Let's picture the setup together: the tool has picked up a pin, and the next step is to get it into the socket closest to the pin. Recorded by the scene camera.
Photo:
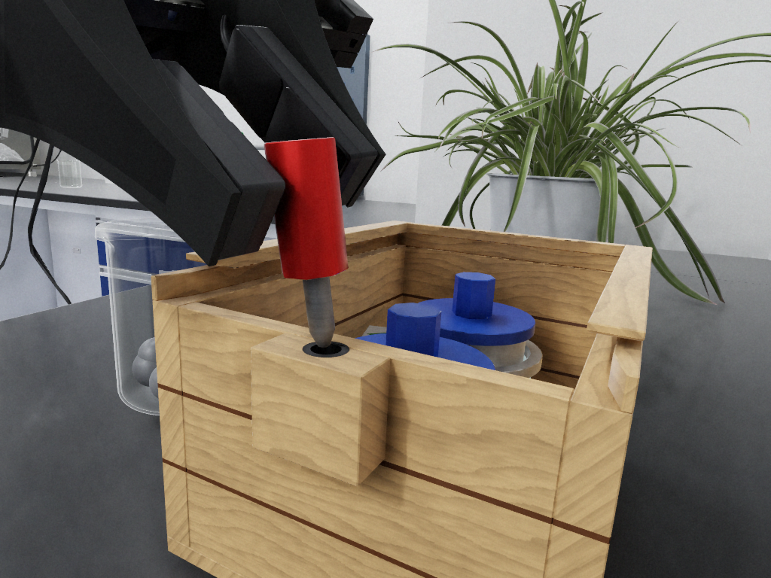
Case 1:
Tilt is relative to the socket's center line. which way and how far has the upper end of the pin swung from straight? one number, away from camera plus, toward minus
-2°
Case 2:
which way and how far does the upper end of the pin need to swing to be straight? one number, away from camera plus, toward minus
+2°
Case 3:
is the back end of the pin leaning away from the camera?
no
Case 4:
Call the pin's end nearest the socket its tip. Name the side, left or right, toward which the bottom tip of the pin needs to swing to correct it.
left
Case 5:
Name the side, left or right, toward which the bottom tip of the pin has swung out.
right
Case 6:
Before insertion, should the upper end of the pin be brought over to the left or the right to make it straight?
right
